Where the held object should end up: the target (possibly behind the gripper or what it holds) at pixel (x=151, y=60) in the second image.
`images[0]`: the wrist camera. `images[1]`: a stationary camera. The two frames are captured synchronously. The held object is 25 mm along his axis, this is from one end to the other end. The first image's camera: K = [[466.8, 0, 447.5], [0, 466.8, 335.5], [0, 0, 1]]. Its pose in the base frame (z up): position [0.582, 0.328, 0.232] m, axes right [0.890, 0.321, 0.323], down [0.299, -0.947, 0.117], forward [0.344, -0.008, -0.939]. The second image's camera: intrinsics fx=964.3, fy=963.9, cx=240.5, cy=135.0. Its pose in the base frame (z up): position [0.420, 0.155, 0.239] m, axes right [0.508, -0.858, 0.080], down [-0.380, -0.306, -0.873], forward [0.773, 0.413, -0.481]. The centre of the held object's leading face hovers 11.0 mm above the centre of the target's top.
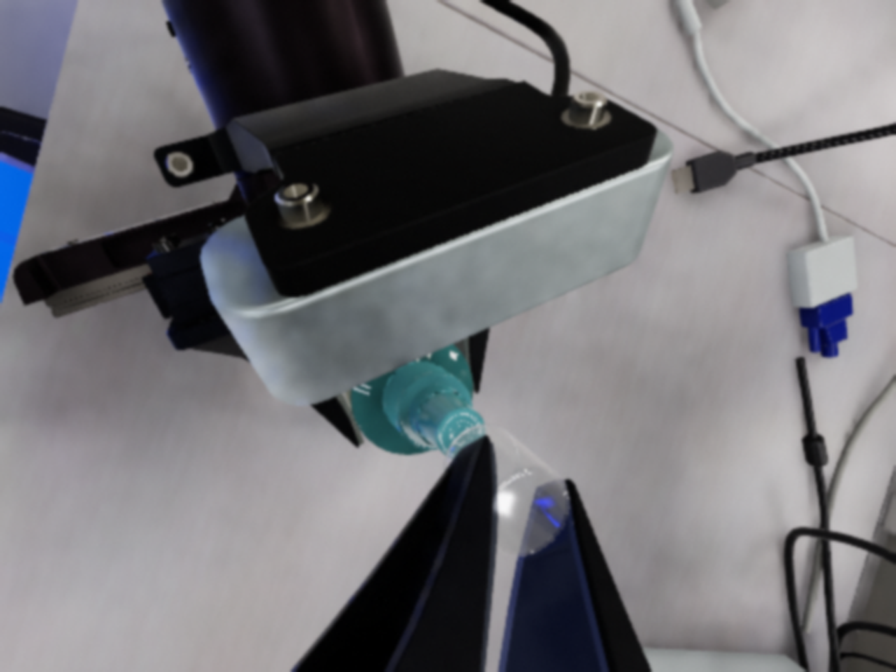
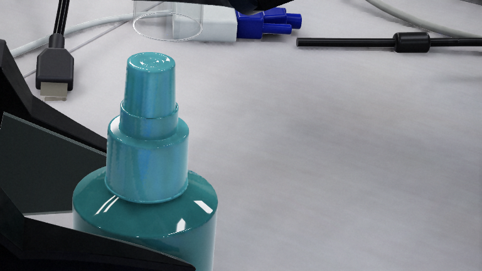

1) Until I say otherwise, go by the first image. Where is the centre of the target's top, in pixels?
x=462, y=434
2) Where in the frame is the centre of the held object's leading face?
x=482, y=463
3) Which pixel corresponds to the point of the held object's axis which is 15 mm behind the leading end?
x=507, y=490
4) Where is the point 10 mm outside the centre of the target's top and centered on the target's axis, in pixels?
x=476, y=446
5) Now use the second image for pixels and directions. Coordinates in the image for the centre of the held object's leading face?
x=167, y=27
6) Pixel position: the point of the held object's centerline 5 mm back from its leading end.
x=168, y=11
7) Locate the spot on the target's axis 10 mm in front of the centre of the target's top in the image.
x=152, y=29
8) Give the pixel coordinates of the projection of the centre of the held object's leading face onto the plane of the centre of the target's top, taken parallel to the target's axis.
x=166, y=61
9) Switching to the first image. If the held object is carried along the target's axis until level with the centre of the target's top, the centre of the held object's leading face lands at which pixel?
x=466, y=448
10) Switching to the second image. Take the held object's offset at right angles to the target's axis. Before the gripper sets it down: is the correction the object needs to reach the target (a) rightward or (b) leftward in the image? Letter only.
b
